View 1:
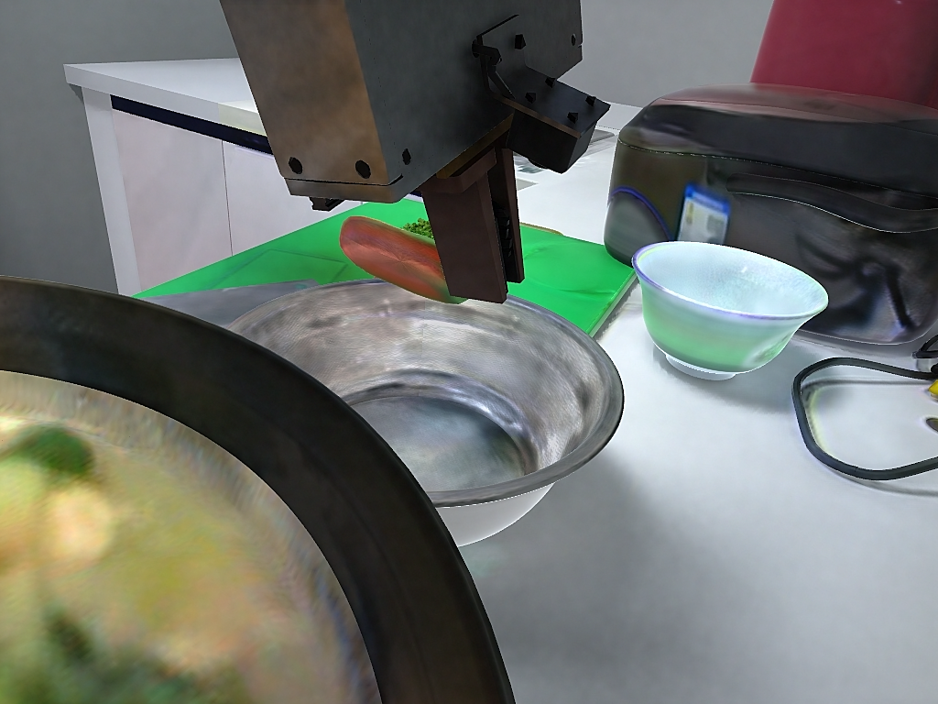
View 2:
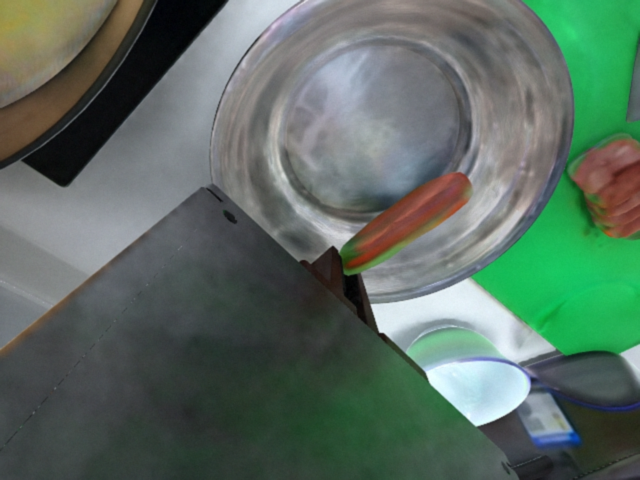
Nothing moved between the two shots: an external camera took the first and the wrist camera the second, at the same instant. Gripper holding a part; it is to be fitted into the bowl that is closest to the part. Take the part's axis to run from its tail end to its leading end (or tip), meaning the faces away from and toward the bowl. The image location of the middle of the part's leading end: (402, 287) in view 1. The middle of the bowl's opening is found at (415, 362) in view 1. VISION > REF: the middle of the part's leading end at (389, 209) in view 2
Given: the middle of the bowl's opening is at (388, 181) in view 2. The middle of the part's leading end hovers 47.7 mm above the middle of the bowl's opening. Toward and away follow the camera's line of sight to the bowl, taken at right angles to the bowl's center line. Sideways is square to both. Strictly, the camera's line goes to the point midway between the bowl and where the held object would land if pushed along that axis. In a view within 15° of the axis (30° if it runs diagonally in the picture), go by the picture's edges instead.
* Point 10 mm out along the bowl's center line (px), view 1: (416, 345)
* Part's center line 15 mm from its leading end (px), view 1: (406, 258)
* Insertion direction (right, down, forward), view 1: [-0.09, 0.87, 0.48]
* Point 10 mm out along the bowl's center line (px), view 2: (391, 189)
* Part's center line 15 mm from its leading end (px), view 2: (394, 229)
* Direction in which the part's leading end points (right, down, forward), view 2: [-0.01, -0.69, 0.72]
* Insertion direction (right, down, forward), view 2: [-0.05, -0.61, 0.79]
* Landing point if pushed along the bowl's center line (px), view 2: (374, 165)
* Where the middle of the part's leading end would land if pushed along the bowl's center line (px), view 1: (398, 373)
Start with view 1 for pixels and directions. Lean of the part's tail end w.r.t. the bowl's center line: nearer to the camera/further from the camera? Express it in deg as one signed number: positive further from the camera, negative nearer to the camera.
-1
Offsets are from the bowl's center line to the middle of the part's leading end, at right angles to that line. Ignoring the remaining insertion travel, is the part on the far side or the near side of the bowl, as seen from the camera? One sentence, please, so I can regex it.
It is on the near side.
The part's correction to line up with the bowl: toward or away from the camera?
Away
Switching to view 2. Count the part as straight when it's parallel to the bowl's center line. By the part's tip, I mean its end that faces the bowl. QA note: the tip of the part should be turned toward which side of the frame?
Left
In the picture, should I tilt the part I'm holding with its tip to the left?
Yes
